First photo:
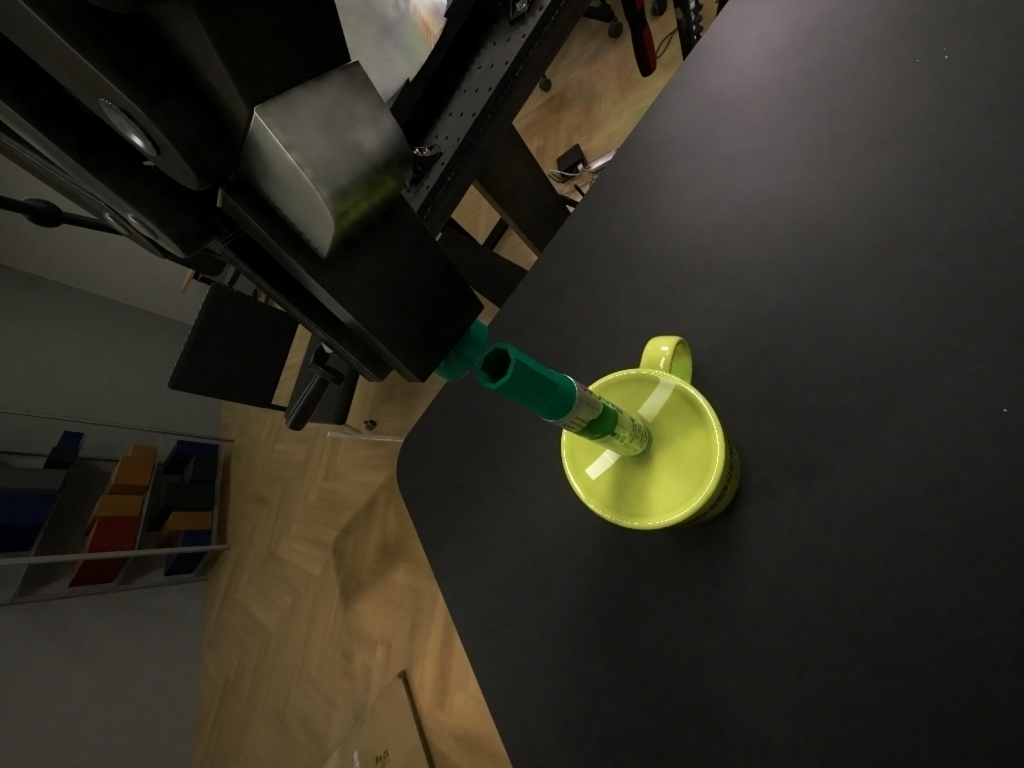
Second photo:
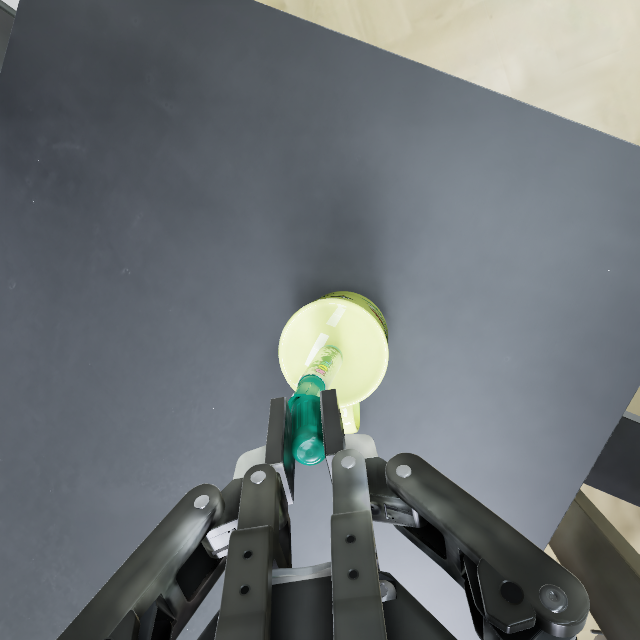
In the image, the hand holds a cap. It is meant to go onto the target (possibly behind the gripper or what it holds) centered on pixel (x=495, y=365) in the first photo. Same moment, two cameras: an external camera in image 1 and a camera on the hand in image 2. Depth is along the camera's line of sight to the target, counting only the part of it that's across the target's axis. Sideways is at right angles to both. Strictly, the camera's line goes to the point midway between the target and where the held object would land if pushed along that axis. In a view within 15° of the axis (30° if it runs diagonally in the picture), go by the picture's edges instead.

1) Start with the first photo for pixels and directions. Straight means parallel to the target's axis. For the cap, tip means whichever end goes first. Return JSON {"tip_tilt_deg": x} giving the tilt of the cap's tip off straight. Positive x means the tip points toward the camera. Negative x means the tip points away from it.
{"tip_tilt_deg": 11.1}
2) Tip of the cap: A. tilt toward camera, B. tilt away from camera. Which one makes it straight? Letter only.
B
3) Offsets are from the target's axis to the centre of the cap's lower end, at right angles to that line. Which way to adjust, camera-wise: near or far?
Near.
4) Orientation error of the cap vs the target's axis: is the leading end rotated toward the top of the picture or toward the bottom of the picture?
Down
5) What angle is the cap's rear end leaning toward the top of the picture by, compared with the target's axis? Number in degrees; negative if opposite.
+7.4
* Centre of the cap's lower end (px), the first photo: (463, 352)
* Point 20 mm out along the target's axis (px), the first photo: (435, 333)
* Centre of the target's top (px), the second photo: (300, 406)
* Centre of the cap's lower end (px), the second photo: (310, 411)
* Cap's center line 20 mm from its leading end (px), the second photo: (310, 434)
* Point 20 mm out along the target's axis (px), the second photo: (292, 420)
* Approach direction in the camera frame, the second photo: [0.14, -0.11, 0.98]
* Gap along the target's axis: 6.6 mm
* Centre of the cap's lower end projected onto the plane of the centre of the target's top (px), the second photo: (312, 406)
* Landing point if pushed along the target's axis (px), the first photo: (480, 361)
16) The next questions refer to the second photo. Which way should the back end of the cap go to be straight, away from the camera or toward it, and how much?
Toward the camera, 3.6 degrees.
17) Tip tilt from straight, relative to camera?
3.6° toward the camera.
